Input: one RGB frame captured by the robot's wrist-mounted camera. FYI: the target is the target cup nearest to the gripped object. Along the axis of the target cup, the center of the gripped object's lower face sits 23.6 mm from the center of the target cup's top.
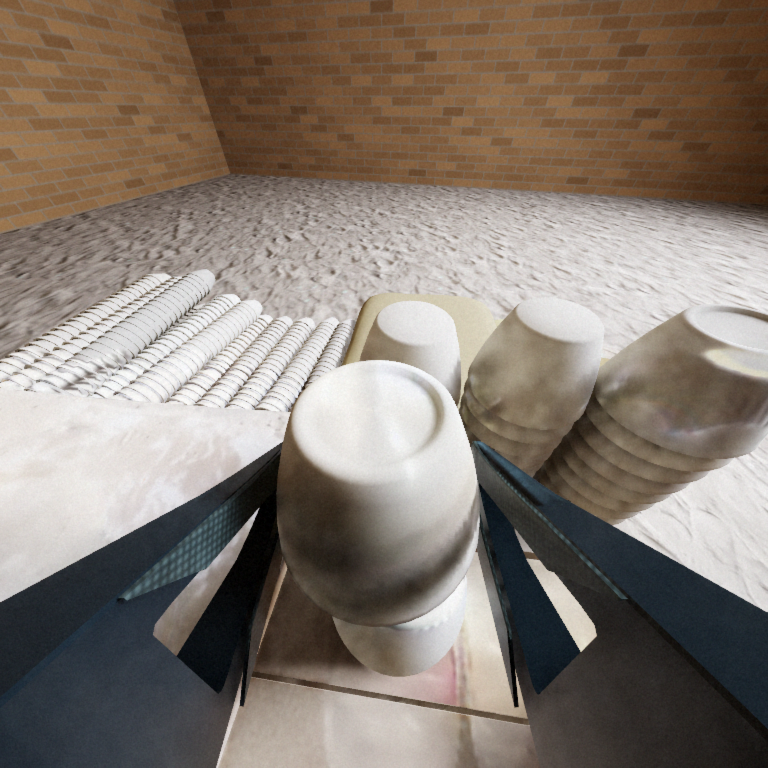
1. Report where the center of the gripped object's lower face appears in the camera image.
(379, 499)
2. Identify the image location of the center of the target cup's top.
(402, 556)
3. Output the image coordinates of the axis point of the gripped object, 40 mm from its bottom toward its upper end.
(374, 426)
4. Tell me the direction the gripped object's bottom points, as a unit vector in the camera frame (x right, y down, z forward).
[0.02, 0.76, 0.64]
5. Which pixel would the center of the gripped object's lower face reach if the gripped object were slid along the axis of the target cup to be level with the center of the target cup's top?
(379, 520)
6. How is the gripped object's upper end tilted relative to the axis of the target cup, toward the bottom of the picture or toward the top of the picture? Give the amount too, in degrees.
Up, 6°
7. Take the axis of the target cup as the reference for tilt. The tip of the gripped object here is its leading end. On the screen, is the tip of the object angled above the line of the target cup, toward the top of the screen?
No
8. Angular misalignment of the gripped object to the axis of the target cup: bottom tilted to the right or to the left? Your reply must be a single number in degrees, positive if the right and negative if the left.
1
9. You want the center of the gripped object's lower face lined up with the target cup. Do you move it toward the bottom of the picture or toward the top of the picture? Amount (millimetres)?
Down, 13.0 mm
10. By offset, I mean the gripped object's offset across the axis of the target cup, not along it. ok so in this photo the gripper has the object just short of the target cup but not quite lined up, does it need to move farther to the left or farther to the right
farther to the right
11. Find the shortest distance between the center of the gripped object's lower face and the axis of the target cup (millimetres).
15.7 mm
